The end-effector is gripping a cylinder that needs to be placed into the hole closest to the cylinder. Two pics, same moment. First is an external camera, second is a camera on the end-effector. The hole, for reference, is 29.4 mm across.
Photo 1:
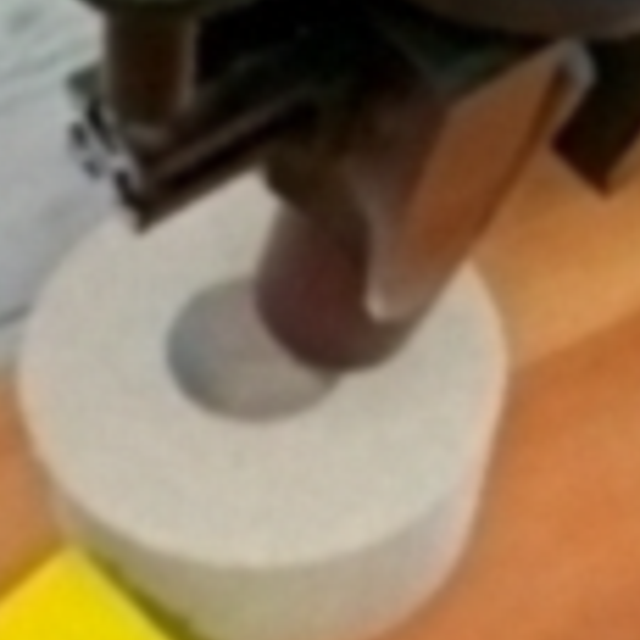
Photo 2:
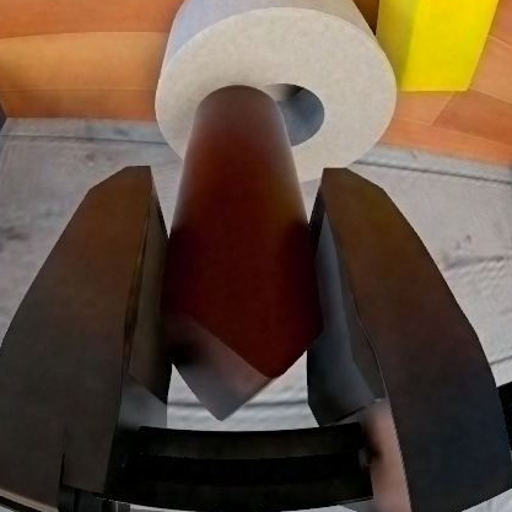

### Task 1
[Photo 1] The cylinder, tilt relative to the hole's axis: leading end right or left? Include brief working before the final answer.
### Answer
Leading end at [336, 294]
10 mm back along its center line: [351, 265]
If it were straight, that would be at [338, 252]
The difference has a component of 12.4 px right
At about 6.77 px/mm, that's 12.4 / 6.77 = 1.8 mm
Its rear end leans asin(1.8 / 10) = 10° that way, so its leading end points left
=> left
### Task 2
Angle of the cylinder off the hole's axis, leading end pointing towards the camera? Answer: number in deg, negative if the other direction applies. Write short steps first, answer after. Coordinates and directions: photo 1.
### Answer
Leading end at [336, 294]
10 mm back along its center line: [351, 265]
If it were straight, that would be at [338, 252]
The difference has a component of 11.6 px closer to the camera
At about 5.11 px/mm, that's 11.6 / 5.11 = 2.3 mm
Its rear end leans asin(2.3 / 10) = 13° that way, so its leading end points farther from the camera
=> -13
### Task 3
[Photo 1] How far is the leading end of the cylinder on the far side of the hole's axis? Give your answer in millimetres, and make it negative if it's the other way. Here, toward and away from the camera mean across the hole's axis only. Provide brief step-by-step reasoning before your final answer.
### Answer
Photo 1: leading end at [336, 294], hole at [256, 345]
Photo 2: leading end at [238, 126], hole at [278, 119]
Let g be the gap along the axis, d the offset away from photo 1's camera, and s the offset to the right in photo 1
s ≈ 12.5 mm
In photo 1 it looks 7.3 mm out along the axis: 0.6 g + 0.8 d - 0.04 s = 7.3
In photo 2 it looks -12.1 mm across the axis (right is positive): -0.75 d - 0.66 s = -12.1
Solving: g = 6.2 mm, d = 5.1 mm
=> 5.1
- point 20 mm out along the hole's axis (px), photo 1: [253, 263]
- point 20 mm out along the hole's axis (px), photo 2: [285, 170]
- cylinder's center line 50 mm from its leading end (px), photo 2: [240, 266]
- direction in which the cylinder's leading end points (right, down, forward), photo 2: [0.02, -0.67, 0.74]
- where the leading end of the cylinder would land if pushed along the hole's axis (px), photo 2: [237, 110]
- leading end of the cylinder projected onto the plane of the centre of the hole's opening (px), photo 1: [335, 320]
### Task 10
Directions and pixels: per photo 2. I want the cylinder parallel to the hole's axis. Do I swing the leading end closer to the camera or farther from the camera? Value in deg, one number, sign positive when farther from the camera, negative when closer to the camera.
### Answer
-17
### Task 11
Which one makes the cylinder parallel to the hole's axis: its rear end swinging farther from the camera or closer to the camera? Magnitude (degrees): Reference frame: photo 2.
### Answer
farther, 17°
